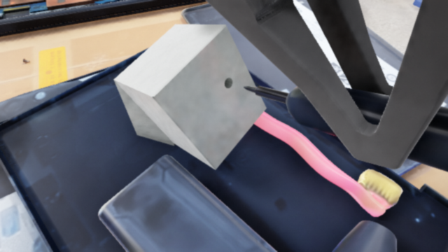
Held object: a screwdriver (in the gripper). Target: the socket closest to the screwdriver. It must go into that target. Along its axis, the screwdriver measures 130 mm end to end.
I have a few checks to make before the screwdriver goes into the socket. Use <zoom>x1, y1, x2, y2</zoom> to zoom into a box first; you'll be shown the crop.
<zoom>200, 40, 300, 140</zoom>
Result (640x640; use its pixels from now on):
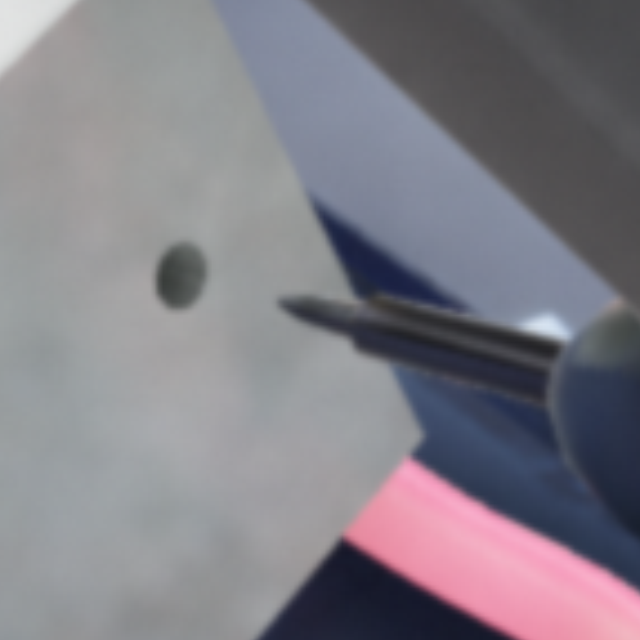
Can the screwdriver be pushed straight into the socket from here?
Yes. It's lined up and straight, so guide it straight in.
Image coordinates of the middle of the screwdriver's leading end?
(280, 302)
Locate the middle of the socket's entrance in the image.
(181, 276)
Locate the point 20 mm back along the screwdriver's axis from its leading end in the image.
(474, 352)
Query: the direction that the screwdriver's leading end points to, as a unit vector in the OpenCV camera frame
[-0.66, -0.29, 0.70]
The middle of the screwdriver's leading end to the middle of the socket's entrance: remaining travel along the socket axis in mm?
12.4 mm
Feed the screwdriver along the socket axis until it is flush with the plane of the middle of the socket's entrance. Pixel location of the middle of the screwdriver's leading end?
(181, 277)
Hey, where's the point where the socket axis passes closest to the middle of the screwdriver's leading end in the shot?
(281, 301)
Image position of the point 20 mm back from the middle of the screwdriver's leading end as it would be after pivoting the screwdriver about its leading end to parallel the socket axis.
(471, 349)
